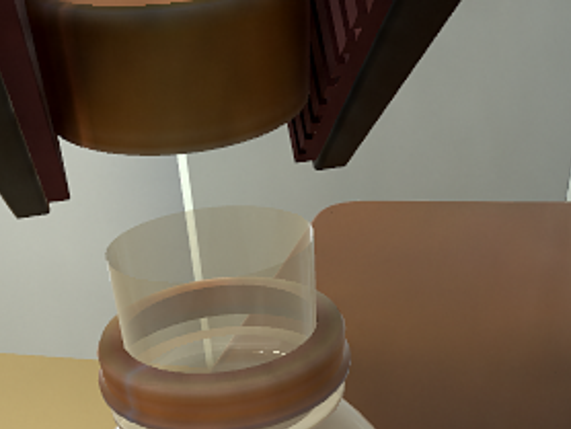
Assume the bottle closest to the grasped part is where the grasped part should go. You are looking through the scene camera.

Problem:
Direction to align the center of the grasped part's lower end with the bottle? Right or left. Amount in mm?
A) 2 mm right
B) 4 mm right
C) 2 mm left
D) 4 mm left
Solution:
A
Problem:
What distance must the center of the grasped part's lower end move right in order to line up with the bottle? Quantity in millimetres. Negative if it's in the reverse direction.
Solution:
2
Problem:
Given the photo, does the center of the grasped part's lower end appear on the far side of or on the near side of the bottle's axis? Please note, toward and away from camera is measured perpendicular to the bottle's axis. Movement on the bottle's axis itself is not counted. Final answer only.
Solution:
Far side
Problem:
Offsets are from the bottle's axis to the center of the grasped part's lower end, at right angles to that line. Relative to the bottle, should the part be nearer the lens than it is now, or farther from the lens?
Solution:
Nearer
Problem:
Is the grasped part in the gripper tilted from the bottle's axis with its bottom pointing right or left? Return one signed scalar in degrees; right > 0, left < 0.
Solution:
-1
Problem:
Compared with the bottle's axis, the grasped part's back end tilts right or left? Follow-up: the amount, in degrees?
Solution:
1 degree right
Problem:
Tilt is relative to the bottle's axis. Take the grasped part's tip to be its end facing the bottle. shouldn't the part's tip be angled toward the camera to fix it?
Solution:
yes
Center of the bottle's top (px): (219, 324)
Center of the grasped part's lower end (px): (176, 99)
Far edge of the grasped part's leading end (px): (172, 55)
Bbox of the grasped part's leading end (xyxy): [45, 54, 308, 156]
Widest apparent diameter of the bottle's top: 248 px
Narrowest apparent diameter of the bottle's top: 110 px
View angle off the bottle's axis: 65 degrees
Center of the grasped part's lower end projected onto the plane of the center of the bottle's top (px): (202, 296)
